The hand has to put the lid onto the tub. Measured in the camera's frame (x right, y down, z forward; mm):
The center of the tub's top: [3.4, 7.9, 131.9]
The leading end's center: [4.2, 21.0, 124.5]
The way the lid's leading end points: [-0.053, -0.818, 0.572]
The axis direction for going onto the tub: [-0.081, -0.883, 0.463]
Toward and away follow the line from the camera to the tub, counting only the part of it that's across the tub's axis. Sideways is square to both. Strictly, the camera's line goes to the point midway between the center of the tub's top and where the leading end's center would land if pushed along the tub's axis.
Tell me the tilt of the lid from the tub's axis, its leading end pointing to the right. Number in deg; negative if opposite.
1
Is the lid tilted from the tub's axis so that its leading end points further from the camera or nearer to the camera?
Further
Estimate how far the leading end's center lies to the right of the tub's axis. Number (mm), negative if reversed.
-0.3
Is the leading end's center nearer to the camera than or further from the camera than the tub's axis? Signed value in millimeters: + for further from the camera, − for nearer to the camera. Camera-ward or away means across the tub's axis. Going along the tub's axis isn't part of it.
-0.5
